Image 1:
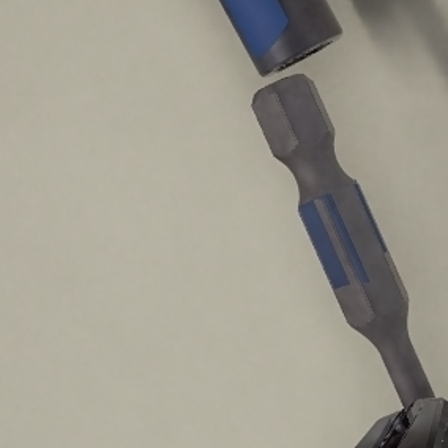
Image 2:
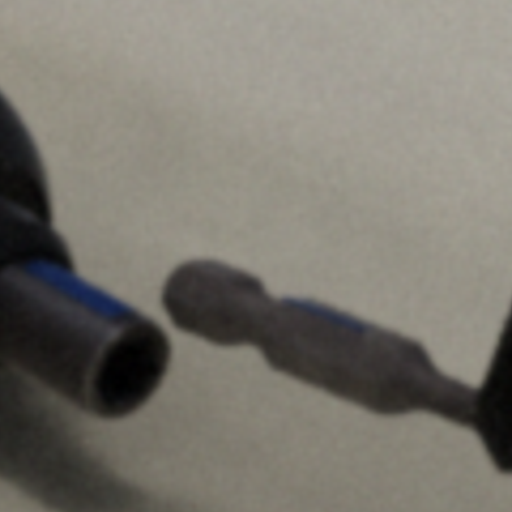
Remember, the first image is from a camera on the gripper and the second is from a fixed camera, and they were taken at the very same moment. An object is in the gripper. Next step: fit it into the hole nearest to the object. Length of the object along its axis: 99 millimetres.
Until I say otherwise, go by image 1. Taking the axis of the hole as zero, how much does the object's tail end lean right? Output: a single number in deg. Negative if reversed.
-4.6
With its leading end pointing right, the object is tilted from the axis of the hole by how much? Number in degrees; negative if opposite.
+4.6
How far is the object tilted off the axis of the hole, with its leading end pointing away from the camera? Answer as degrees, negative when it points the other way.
+4.2
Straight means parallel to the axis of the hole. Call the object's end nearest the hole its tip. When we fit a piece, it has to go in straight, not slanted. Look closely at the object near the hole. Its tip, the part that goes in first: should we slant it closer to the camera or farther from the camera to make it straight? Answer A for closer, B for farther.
A
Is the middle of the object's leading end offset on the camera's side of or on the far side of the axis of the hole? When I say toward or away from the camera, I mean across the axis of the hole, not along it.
Camera's side
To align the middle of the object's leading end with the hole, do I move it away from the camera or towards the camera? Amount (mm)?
Away, 8.5 mm
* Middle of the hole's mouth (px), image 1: (303, 56)
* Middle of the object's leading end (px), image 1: (278, 83)
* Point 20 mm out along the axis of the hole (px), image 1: (390, 216)
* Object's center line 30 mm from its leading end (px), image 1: (397, 352)
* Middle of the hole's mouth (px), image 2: (129, 371)
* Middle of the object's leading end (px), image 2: (184, 288)
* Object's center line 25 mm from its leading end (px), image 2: (398, 377)
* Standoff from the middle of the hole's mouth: 1.6 mm
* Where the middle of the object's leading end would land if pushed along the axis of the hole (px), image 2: (171, 281)
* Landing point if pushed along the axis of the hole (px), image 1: (270, 69)
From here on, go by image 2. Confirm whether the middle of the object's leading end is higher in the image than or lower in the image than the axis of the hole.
Higher
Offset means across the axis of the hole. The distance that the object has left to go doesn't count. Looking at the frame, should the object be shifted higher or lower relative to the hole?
Lower
